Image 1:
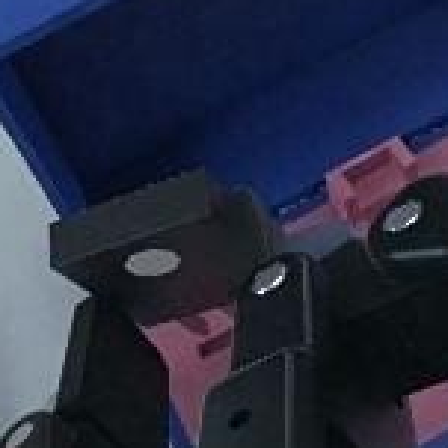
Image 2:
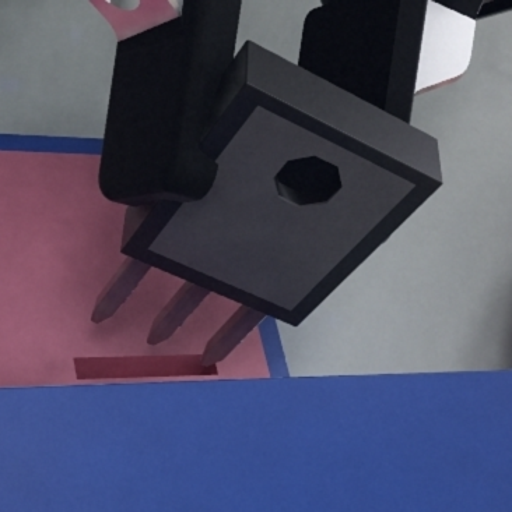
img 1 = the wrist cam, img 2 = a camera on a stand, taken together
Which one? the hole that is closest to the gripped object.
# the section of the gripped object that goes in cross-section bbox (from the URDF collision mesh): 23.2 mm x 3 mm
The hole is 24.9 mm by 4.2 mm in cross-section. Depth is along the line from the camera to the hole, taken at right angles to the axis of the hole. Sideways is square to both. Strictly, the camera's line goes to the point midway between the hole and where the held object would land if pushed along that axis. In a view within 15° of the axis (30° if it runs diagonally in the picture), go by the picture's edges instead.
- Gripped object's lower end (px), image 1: (248,320)
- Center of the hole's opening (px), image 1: (247,327)
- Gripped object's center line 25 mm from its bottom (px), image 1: (199,280)
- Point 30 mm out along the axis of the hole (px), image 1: (213,256)
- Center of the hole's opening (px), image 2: (147,366)
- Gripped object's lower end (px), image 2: (150,342)
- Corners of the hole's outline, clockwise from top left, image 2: (73,357), (213,353), (218,375), (77,380)
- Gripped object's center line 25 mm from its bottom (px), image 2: (229,250)
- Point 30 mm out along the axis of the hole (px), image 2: (206,269)
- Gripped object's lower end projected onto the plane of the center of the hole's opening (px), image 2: (140,358)
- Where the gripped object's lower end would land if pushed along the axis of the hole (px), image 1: (254,331)
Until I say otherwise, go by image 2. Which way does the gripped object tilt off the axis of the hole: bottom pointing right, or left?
Left
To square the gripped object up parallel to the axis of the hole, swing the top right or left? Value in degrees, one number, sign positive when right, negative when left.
-7
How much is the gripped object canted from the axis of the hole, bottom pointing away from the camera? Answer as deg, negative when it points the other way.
-11
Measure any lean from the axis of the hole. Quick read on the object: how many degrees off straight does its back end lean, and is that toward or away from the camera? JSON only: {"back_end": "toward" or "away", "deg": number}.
{"back_end": "away", "deg": 11}
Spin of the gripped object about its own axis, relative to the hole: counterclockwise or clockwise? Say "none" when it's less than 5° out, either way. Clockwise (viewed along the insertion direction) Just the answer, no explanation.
Clockwise
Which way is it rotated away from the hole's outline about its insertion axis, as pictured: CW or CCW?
CW
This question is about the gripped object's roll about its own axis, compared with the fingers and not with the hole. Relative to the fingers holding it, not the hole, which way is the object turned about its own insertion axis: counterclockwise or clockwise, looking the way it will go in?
Clockwise
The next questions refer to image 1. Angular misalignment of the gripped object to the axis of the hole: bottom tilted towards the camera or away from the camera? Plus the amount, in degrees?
Away, 5°
